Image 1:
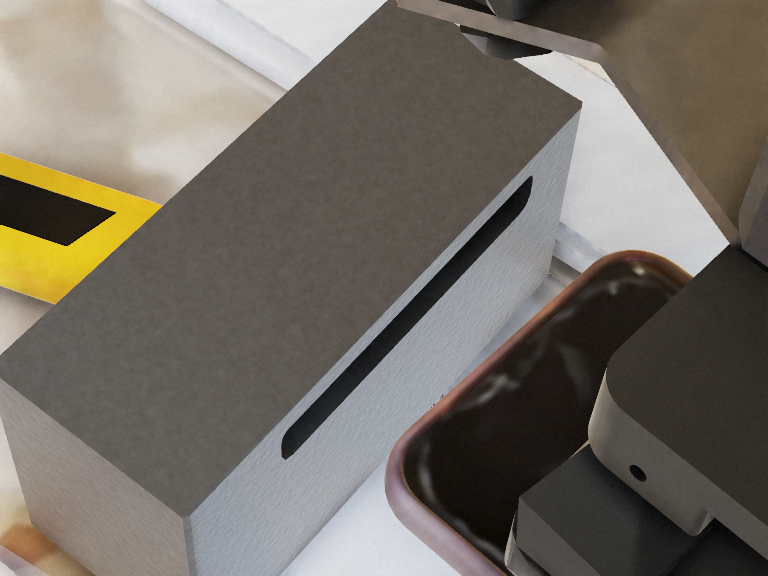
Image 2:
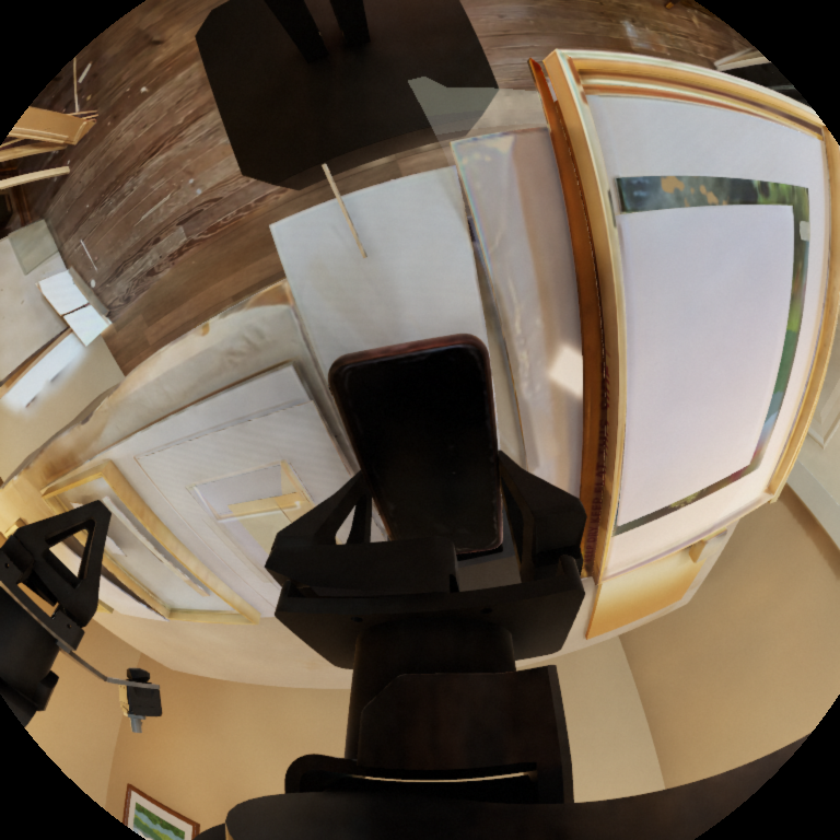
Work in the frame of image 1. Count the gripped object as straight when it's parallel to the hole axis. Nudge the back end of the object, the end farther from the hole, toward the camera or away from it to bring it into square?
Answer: Away from it
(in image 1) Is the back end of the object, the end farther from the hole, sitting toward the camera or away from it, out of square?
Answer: Toward the camera
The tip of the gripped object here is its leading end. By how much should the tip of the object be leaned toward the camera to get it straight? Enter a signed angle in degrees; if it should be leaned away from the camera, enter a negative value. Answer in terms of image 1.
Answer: 2°
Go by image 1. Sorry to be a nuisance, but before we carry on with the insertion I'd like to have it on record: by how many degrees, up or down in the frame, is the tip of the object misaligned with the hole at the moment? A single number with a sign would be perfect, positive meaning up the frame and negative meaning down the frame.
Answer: +4°
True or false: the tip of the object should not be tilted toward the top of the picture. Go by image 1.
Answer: True
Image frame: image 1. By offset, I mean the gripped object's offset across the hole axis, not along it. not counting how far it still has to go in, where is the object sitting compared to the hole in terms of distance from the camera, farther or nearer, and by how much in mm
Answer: nearer, 8 mm
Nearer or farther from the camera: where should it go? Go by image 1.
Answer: farther
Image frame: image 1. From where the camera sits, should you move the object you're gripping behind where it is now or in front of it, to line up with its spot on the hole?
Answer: Behind
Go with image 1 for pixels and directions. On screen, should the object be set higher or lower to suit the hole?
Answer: lower
